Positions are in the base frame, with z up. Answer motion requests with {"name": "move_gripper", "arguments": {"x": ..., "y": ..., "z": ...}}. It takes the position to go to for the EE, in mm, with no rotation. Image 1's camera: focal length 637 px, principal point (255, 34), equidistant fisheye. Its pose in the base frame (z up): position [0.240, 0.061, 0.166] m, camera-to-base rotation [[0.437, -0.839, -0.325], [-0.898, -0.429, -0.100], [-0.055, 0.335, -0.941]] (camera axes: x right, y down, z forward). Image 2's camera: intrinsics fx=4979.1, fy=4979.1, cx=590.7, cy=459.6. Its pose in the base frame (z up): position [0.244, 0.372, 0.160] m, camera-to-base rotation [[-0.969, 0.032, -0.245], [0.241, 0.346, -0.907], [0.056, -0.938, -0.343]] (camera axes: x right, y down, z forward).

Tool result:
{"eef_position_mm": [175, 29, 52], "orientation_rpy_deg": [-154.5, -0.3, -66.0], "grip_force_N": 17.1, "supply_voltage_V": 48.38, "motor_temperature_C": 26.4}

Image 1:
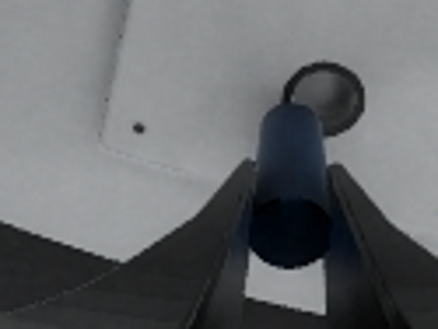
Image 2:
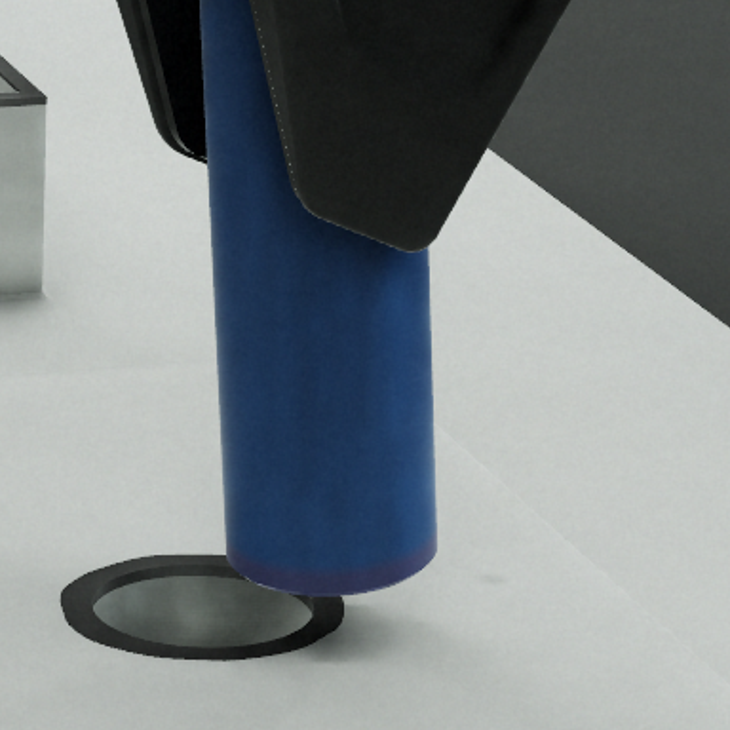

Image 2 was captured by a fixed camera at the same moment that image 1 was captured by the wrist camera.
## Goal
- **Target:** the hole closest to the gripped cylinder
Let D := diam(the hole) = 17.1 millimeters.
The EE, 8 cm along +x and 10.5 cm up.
{"name": "move_gripper", "arguments": {"x": 255, "y": 29, "z": 157}}
